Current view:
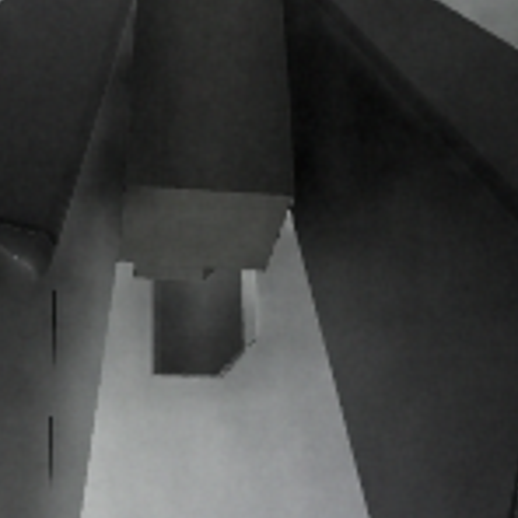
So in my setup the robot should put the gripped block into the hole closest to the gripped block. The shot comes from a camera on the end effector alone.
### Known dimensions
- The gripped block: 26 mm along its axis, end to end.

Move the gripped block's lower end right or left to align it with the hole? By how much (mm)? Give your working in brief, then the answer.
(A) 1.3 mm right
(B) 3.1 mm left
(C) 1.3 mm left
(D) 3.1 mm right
Leading end at (179, 190), hole at (203, 275)
Gap along the axis ≈ 14.9 mm
Pushed straight in, it lands at (169, 217)
Its miss has a component of 30.8 px left
Scale that way ≈ 9.94 px/mm
Offset = 30.8 / 9.94 = 3.1 mm
=> D
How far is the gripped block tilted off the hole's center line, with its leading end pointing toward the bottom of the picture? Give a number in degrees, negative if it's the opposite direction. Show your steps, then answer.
Leading end at (179, 190)
20 mm back along its center line: (199, 94)
If it were straight, that would be at (197, 142)
The difference has a component of 49.1 px toward the top of the picture
At about 12.69 px/mm, that's 49.1 / 12.69 = 3.9 mm
Its top leans asin(3.9 / 20) = 11° that way, so its leading end points toward the bottom of the picture
=> 11
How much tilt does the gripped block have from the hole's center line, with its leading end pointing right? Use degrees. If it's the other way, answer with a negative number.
-1
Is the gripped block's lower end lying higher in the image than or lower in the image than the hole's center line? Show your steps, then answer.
Leading end at (179, 190), hole at (203, 275)
Gap along the axis ≈ 14.9 mm
Pushed straight in, it lands at (169, 217)
Its miss has a component of 57.5 px toward the top of the picture
Scale that way ≈ 10.37 px/mm
Offset = 57.5 / 10.37 = 5.5 mm
=> higher
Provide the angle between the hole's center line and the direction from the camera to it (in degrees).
9
